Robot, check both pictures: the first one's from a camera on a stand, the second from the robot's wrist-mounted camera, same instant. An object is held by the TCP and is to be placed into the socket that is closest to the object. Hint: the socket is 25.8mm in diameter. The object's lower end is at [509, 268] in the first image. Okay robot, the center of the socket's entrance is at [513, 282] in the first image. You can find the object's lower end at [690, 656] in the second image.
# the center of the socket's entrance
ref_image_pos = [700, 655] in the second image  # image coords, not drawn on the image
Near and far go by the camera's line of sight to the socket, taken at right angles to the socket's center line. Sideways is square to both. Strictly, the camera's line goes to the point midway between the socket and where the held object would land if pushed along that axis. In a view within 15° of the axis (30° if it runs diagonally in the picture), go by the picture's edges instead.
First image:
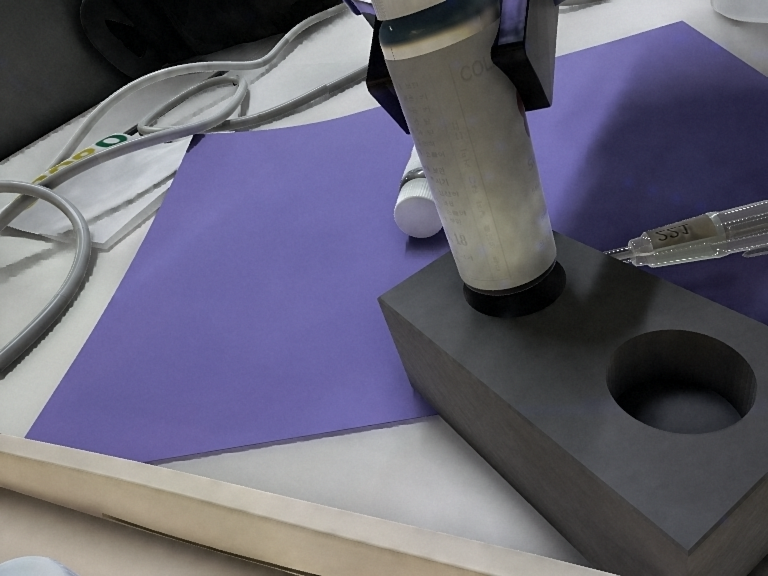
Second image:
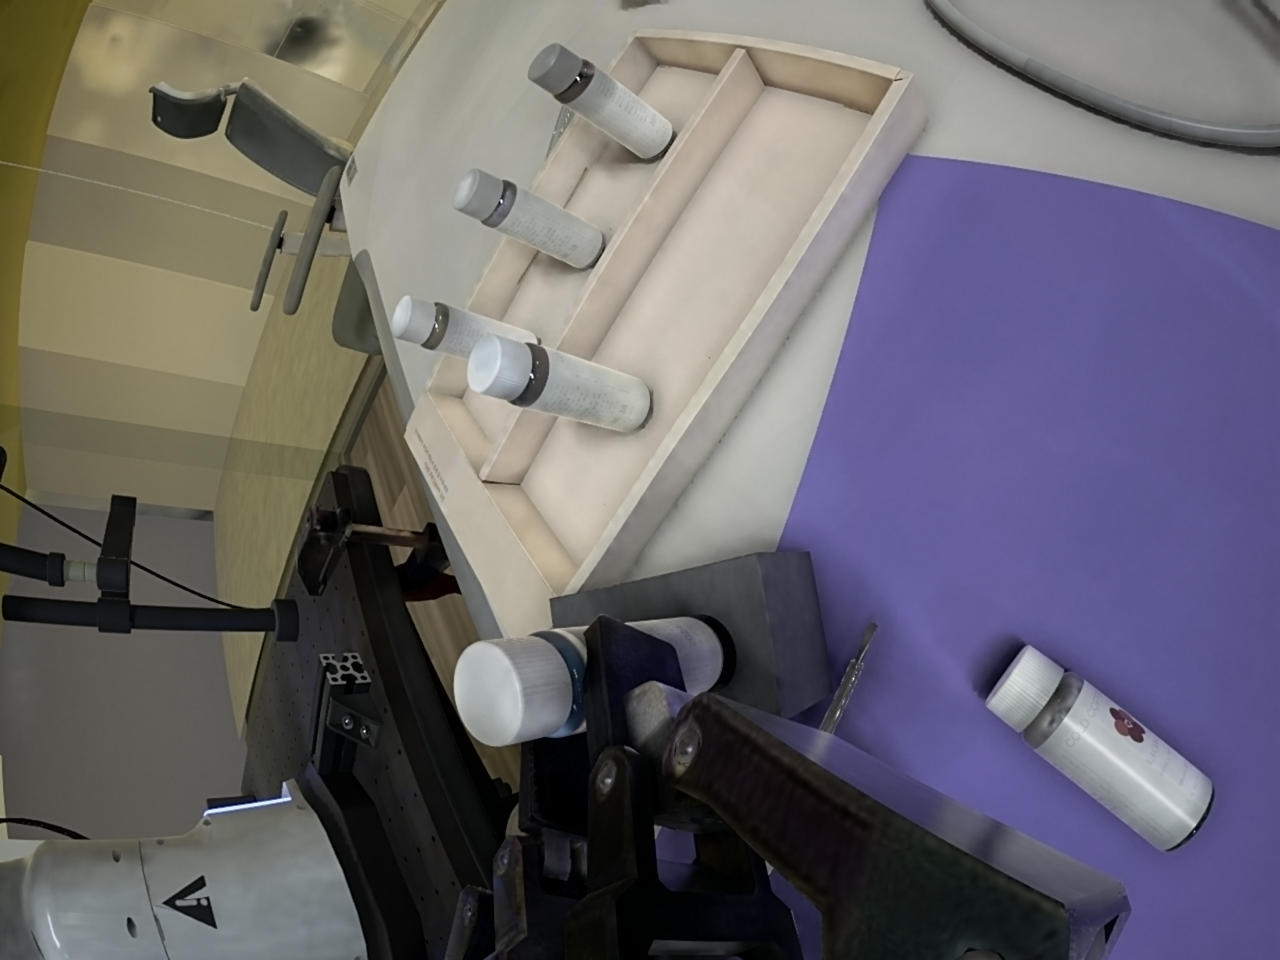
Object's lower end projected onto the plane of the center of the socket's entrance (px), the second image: [699, 653]
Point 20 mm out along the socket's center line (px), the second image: [659, 665]
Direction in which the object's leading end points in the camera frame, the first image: [0.35, 0.77, 0.53]
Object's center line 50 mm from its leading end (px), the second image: [579, 678]

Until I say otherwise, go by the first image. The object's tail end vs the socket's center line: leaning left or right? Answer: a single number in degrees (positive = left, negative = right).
4

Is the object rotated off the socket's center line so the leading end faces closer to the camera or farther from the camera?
Closer
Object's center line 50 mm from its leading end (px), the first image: [452, 71]
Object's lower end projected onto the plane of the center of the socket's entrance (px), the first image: [511, 283]
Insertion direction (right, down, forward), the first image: [0.28, 0.75, 0.60]
